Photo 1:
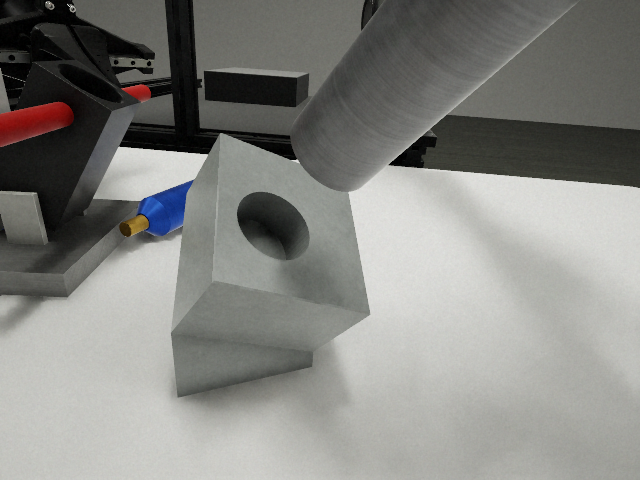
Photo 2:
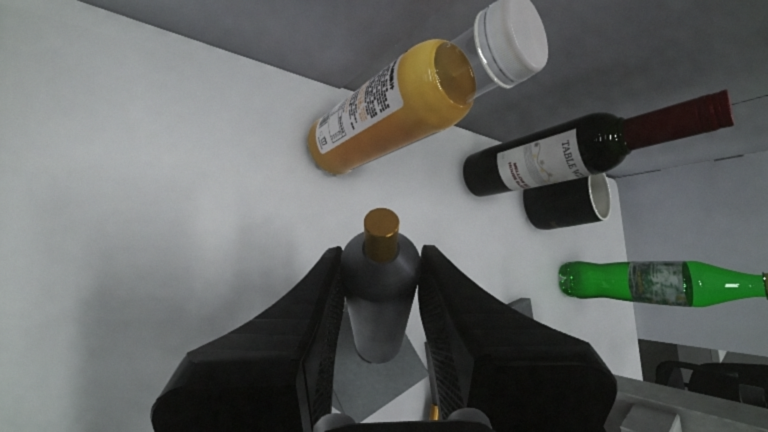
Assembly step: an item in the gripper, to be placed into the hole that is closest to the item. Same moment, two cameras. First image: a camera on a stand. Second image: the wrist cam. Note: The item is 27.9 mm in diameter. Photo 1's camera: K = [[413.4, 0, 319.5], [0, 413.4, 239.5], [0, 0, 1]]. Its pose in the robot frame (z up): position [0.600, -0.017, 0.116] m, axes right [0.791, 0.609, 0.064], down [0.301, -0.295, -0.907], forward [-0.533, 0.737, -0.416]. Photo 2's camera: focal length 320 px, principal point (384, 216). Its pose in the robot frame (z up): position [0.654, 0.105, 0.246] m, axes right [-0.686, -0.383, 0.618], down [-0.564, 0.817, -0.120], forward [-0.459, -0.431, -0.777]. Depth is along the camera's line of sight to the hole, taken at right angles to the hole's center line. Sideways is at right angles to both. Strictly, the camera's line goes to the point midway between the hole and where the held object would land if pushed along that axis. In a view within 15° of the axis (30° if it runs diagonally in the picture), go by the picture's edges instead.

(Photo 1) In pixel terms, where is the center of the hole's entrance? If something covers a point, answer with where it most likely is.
(275, 224)
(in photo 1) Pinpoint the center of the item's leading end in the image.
(329, 153)
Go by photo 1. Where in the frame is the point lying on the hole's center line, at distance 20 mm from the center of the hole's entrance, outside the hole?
(304, 190)
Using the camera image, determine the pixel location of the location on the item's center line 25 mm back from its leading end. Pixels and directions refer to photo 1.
(381, 98)
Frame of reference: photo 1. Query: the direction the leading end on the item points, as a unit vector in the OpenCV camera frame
[-0.51, 0.41, 0.76]
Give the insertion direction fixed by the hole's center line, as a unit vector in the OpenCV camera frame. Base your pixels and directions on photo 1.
[-0.54, 0.52, 0.66]
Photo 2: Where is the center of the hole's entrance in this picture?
(374, 340)
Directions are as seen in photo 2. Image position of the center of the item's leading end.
(378, 338)
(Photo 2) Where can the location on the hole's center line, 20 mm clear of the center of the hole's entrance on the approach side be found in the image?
(375, 337)
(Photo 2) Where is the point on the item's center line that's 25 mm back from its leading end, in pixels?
(378, 326)
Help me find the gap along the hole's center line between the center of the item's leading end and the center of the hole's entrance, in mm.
35.3
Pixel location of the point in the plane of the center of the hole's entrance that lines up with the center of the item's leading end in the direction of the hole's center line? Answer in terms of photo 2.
(376, 343)
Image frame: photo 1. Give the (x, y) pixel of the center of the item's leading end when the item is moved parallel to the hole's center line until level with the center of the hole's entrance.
(274, 218)
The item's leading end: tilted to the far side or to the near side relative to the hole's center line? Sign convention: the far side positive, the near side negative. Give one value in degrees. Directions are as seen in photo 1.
9
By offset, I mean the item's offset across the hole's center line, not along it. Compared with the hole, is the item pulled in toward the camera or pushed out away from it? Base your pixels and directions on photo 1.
Pushed out
